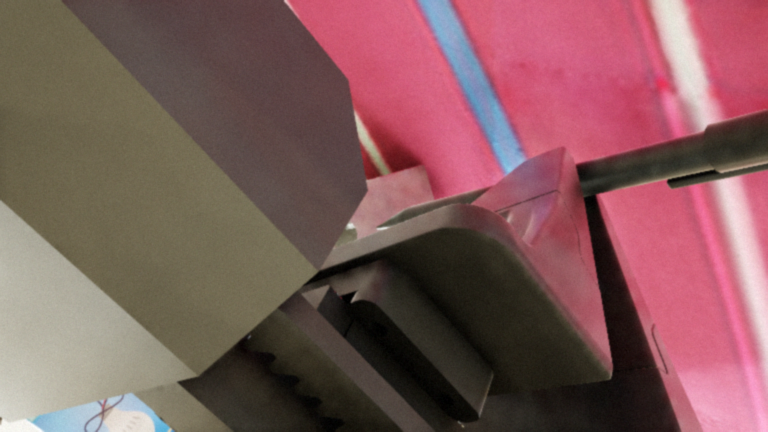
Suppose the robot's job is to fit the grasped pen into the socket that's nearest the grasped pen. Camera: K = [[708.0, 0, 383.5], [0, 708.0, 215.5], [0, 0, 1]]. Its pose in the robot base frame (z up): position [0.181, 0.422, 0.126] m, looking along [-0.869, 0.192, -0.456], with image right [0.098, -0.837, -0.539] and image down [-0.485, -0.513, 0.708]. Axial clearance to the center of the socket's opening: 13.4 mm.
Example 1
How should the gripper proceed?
Tilt the grasped pen's back end 6.4 degrees towards the camera, pivoting on its leading end. Shift the grasped pen 3.4 mm towards the camera. Then push it straight in.

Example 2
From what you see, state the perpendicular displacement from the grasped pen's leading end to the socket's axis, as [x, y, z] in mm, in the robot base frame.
[1.1, 1.7, 2.7]

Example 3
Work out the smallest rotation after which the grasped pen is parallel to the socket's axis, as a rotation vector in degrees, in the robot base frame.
[-3, -5, 3]

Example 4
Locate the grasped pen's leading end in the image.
[377, 228]

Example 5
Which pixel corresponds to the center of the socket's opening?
[344, 234]

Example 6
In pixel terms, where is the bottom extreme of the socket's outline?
[347, 249]

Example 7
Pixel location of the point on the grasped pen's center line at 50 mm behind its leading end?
[507, 197]

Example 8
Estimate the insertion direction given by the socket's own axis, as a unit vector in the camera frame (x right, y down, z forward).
[-0.54, 0.12, 0.83]

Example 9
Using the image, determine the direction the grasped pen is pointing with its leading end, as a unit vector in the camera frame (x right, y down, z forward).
[-0.62, 0.16, 0.77]

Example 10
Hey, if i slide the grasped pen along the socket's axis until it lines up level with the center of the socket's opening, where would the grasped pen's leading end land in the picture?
[353, 232]

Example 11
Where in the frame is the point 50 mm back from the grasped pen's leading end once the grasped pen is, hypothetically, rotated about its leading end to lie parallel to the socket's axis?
[492, 204]
